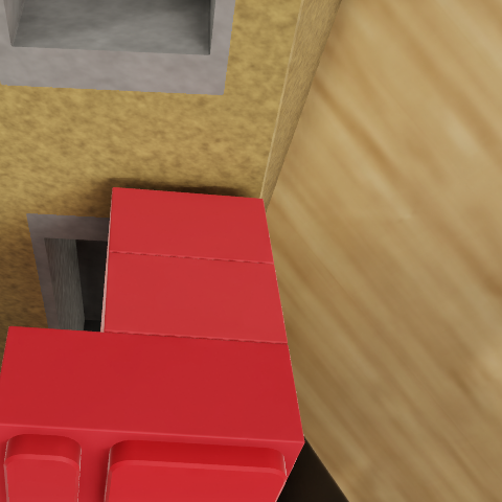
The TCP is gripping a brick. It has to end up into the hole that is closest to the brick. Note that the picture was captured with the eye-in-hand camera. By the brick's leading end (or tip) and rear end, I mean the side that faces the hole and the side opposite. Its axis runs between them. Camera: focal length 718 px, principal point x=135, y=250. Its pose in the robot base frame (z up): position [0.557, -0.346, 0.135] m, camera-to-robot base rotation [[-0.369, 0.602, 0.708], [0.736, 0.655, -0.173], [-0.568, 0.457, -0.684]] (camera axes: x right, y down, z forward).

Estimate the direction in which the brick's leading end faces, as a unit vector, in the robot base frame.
[0.08, -0.57, -0.82]
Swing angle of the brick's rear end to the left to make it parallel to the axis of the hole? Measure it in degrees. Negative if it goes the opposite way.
3
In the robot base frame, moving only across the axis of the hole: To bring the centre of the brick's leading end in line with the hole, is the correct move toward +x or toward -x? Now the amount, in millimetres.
16 mm +x
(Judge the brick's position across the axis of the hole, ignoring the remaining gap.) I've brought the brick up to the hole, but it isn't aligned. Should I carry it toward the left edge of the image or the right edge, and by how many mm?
The left edge, 6 mm
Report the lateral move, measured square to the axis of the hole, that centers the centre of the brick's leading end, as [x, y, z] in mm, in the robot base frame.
[15.7, -1.2, -0.9]
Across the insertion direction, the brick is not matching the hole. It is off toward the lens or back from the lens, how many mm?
Toward the lens, 15 mm.
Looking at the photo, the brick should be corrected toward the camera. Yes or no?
No
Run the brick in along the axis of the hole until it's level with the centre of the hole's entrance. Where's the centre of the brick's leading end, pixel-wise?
x=164, y=292
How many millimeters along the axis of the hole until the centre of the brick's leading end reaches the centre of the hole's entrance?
7 mm
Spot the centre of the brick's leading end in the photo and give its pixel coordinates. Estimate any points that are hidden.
x=162, y=335
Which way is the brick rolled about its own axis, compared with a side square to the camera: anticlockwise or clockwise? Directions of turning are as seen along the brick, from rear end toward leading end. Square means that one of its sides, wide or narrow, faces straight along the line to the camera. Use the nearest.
Clockwise
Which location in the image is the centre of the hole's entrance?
x=120, y=342
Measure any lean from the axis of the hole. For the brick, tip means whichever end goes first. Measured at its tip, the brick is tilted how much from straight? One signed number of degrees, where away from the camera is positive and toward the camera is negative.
+9°
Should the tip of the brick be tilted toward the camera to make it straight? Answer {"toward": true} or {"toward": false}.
{"toward": true}
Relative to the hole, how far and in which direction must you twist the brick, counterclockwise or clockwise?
Twist it 5° counterclockwise.
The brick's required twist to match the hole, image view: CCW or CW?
CCW
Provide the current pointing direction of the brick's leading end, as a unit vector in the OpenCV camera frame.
[0.01, -0.70, 0.71]
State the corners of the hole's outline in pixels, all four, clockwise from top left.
x=43, y=237, x=190, y=245, x=173, y=415, x=73, y=408
